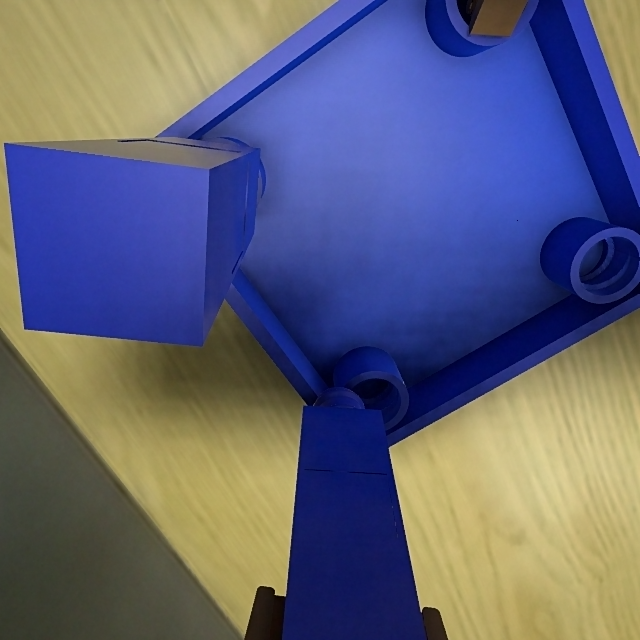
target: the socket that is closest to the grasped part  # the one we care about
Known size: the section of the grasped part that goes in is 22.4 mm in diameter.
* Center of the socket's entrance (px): (373, 403)
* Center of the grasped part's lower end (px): (338, 406)
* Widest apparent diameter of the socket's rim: 56 px
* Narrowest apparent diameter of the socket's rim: 47 px
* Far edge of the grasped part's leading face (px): (343, 426)
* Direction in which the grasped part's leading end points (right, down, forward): [0.01, -0.36, 0.93]
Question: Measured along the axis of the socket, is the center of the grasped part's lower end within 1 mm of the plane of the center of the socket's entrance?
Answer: Yes
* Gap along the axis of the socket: 1 mm
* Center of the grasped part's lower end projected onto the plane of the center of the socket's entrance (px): (338, 405)
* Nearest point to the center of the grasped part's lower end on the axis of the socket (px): (373, 404)
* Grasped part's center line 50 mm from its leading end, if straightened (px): (351, 485)
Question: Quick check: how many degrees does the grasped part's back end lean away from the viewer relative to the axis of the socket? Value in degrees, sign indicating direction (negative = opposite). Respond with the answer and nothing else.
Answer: -1
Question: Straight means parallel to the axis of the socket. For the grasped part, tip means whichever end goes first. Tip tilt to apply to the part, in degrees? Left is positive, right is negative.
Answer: +4°
